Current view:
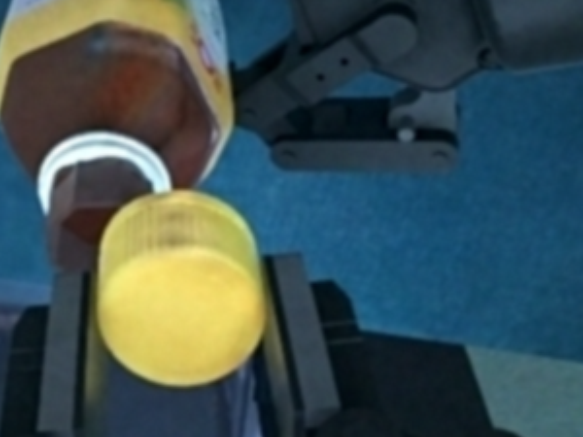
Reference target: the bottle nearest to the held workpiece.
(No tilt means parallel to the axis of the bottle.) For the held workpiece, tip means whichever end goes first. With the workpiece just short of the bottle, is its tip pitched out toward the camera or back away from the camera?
Back away from the camera

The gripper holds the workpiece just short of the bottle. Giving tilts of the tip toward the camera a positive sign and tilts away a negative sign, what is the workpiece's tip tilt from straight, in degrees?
-6.5°

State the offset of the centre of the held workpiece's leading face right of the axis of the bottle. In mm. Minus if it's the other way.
14.8

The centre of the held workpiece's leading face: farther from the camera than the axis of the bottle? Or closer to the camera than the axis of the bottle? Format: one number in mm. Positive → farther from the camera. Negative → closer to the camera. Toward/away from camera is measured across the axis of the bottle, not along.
-11.4

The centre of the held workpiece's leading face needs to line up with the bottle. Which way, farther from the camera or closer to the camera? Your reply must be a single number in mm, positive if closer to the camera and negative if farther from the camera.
-11.4

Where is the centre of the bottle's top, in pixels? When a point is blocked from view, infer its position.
[100, 245]

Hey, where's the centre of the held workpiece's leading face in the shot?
[176, 260]

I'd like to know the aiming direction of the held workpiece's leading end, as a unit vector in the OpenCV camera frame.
[-0.02, -0.59, 0.81]

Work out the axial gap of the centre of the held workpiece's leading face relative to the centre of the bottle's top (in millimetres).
18.5 mm

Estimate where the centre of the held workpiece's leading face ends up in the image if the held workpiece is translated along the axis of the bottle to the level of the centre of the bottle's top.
[173, 201]

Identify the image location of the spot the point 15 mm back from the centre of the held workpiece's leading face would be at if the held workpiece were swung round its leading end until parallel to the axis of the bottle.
[178, 316]
